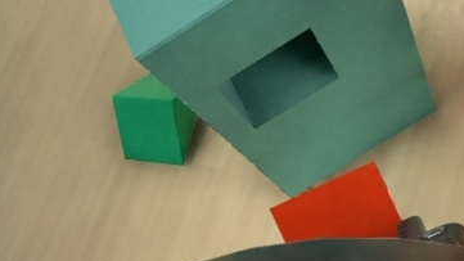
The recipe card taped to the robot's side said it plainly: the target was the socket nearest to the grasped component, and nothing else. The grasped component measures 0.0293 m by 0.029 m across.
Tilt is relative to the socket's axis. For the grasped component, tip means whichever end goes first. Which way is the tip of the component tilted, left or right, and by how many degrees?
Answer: Right, 6 degrees
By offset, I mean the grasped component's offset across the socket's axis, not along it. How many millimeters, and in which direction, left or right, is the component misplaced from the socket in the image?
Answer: 3 mm, left
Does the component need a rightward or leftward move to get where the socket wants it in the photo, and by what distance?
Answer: Rightward, 3 mm
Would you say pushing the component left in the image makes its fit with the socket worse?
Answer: Yes
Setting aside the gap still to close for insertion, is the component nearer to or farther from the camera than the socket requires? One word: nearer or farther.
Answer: farther
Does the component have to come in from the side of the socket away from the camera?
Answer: Yes
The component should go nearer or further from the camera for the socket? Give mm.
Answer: Nearer, 4 mm.
